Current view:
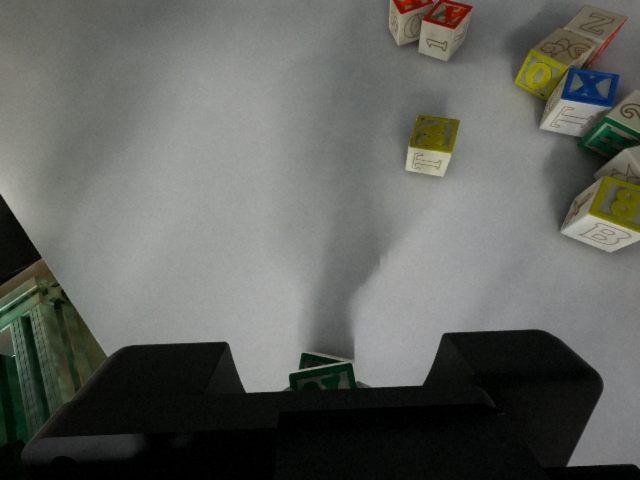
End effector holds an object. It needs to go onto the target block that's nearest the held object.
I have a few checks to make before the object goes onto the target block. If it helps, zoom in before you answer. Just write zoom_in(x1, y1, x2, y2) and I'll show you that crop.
zoom_in(250, 310, 410, 470)
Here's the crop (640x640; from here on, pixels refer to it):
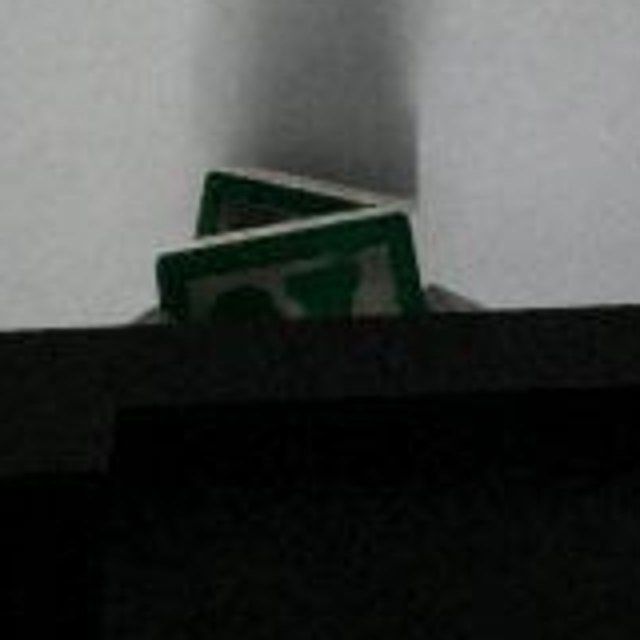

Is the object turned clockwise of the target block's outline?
No.

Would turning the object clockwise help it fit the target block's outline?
Yes.

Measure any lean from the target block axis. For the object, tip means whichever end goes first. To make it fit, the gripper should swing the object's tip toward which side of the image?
Right

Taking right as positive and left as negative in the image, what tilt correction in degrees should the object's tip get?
11°

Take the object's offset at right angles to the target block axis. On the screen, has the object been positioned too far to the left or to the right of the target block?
It has been positioned too far to the right.

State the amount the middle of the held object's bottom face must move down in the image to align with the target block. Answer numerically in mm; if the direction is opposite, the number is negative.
-4.5

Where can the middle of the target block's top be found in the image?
(283, 300)

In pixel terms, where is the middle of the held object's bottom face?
(298, 342)

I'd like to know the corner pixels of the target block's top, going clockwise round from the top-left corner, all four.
(204, 167), (405, 210), (371, 448), (160, 391)

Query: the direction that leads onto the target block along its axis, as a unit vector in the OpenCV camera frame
[0.19, 0.35, 0.92]

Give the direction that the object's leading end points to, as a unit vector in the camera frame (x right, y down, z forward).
[0.00, 0.37, 0.93]

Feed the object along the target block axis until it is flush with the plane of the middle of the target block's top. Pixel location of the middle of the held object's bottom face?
(305, 337)

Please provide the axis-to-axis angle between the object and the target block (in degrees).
11
